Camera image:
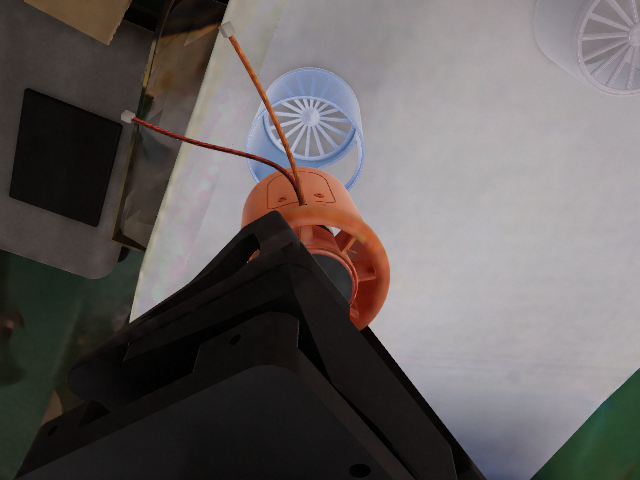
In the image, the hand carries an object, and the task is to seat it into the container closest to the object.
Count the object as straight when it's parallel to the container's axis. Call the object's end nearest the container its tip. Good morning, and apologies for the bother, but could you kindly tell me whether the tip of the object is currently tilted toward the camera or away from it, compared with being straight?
Away
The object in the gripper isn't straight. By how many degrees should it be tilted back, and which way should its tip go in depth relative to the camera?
5°, tip toward the camera
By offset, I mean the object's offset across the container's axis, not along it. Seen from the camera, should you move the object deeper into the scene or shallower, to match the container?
Shallower
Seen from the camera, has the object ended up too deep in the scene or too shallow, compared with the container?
Too deep
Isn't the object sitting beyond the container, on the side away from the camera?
Yes
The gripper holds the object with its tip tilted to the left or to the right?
The tip is tilted to the left.
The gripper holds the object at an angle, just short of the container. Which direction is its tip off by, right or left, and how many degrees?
Left, 7 degrees
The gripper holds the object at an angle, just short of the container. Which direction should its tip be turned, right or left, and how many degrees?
Right, 7 degrees
